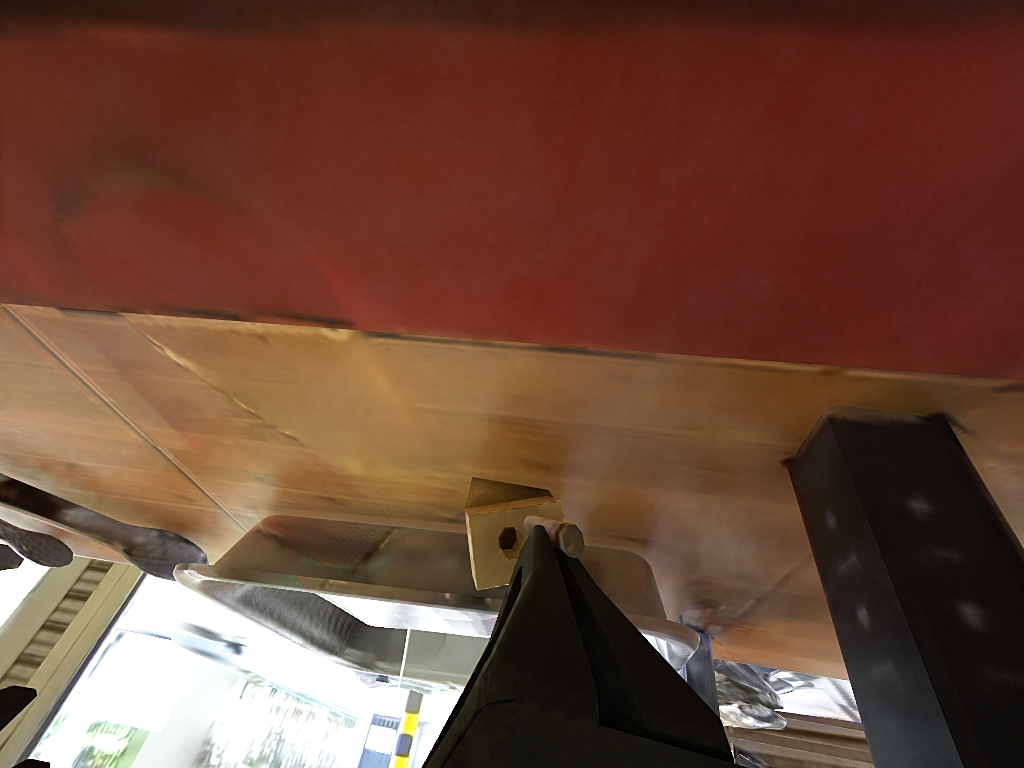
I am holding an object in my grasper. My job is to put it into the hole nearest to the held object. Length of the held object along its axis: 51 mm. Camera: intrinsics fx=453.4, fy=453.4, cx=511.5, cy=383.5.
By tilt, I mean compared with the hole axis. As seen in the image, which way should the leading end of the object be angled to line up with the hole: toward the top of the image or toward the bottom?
top
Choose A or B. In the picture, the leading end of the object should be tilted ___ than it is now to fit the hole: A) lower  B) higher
B
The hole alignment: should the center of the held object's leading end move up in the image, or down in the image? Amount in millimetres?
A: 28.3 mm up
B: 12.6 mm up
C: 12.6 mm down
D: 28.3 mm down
C
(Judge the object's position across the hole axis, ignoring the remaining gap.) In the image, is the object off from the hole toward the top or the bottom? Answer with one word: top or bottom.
top
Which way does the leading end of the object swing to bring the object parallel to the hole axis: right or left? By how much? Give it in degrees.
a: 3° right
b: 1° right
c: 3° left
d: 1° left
a
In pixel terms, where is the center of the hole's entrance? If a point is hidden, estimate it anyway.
[511, 543]
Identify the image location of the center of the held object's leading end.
[530, 527]
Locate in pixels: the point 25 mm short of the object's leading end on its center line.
[549, 533]
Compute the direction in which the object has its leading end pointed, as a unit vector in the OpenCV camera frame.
[-0.22, 0.22, 0.95]
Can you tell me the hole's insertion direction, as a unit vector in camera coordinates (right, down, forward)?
[-0.16, 0.16, 0.97]
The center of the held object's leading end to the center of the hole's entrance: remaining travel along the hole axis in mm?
Can't tell exactly when looking along the axis: probably 25 to 48 mm. A side view would settle it.
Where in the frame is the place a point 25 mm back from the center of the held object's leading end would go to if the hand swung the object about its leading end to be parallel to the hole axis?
[544, 538]
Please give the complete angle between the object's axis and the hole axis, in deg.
5
